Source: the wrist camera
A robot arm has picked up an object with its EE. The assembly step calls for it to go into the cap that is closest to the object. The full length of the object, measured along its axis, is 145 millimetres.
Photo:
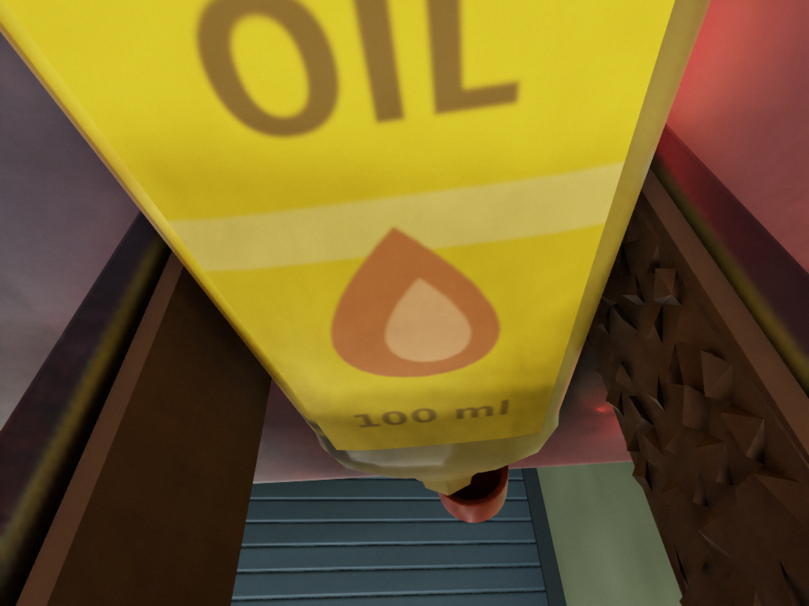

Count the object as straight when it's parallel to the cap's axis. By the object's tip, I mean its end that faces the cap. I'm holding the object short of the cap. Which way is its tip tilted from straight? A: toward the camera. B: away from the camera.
B
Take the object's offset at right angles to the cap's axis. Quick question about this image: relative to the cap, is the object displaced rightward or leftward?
It's displaced leftward.
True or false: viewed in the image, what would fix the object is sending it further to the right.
True
